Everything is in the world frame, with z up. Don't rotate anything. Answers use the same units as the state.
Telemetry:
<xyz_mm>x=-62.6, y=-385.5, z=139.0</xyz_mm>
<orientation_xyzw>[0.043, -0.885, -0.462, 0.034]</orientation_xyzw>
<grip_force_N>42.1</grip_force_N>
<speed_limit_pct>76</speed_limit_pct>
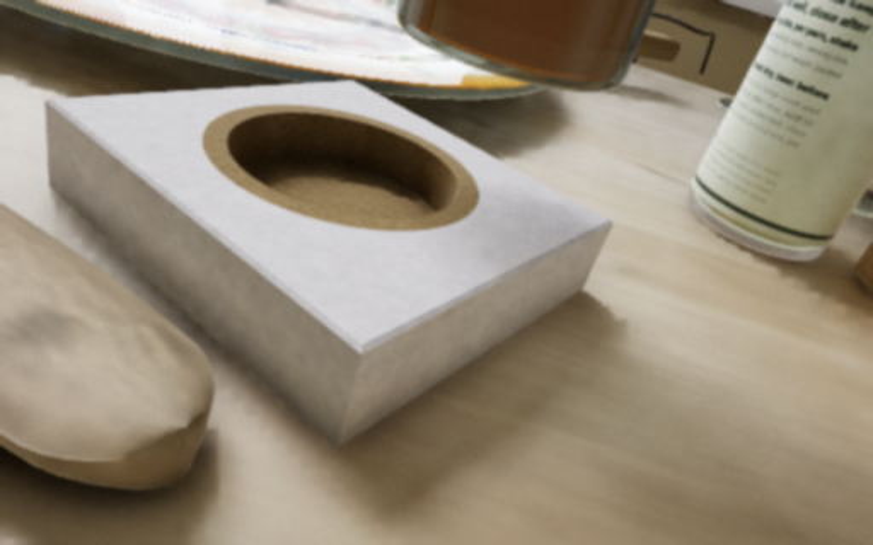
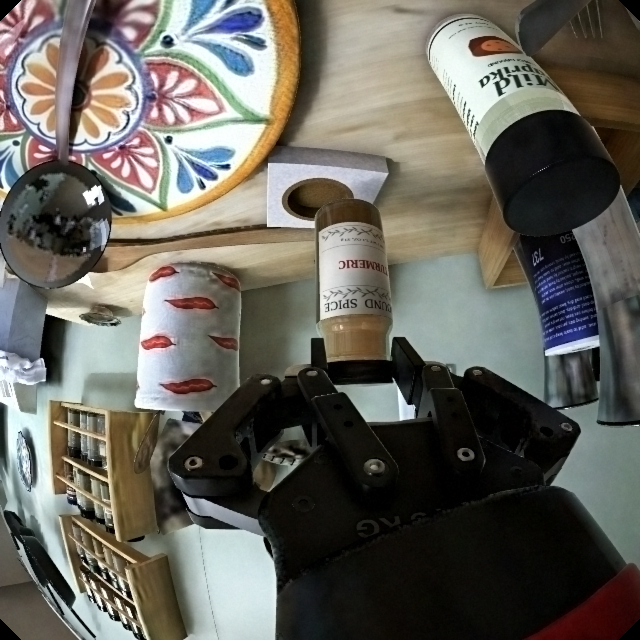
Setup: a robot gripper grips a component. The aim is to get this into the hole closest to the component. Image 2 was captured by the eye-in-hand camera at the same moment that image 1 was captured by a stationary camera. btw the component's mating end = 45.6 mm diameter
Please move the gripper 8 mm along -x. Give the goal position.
x=-70.6, y=-385.5, z=139.0
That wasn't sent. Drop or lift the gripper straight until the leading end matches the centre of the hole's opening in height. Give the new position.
x=-62.6, y=-385.5, z=111.7
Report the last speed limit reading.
76%
